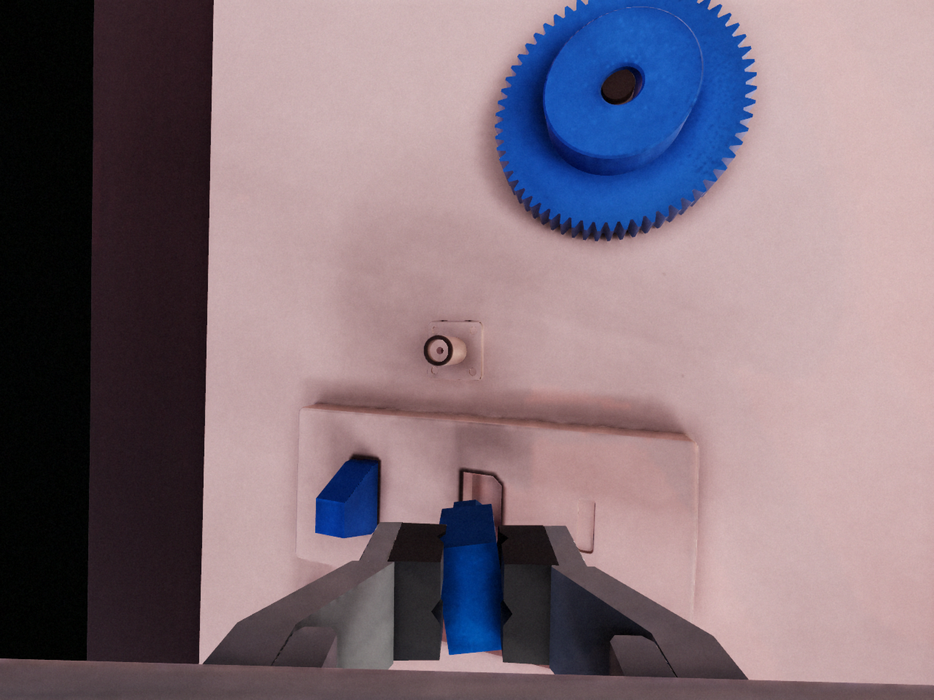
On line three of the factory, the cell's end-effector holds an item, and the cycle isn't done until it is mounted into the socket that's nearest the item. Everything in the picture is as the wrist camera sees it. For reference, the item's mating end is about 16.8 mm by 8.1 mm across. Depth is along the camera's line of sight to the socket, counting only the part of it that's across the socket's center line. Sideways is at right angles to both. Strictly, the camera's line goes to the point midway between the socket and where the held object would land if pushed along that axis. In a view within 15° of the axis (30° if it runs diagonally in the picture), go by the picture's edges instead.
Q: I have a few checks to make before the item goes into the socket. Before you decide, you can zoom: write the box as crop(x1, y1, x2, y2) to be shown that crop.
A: crop(340, 420, 530, 610)
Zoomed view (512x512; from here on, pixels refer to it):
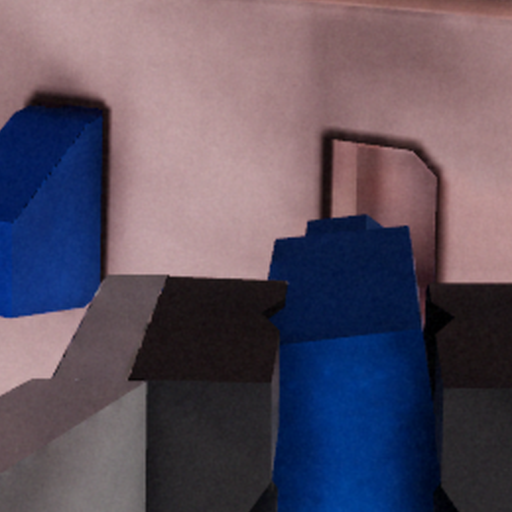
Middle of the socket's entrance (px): [380, 241]
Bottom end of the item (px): [358, 300]
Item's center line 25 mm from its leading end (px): [356, 479]
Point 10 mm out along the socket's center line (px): [355, 284]
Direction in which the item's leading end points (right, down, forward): [0.02, -0.03, 1.00]
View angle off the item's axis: 28 degrees
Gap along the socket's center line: 10 mm
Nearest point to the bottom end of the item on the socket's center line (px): [357, 281]
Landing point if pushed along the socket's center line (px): [382, 258]
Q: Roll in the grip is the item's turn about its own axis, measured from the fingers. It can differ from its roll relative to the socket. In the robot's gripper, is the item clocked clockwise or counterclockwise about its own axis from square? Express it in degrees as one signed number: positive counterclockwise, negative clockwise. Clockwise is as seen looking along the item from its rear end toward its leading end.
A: 8
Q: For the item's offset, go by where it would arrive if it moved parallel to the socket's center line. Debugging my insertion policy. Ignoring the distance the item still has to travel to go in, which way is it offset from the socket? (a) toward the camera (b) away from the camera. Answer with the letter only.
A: b
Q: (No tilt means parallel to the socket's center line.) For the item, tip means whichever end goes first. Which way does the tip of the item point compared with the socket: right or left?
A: Left
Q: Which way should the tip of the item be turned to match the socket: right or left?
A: Right
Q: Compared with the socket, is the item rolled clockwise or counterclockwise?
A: Counterclockwise
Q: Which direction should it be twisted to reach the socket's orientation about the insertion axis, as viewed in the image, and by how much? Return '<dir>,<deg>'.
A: clockwise,9
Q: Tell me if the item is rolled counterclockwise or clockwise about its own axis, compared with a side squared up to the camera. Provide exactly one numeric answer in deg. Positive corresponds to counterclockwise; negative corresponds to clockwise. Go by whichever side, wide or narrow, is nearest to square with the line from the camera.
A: 8
